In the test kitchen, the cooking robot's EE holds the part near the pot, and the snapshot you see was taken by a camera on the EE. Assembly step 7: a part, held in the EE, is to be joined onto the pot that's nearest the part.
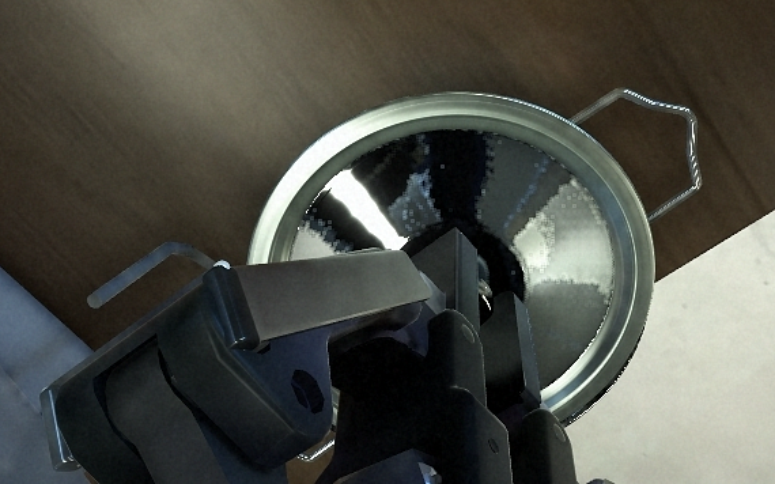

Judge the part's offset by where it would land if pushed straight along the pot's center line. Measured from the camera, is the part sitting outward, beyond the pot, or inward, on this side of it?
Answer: Inward
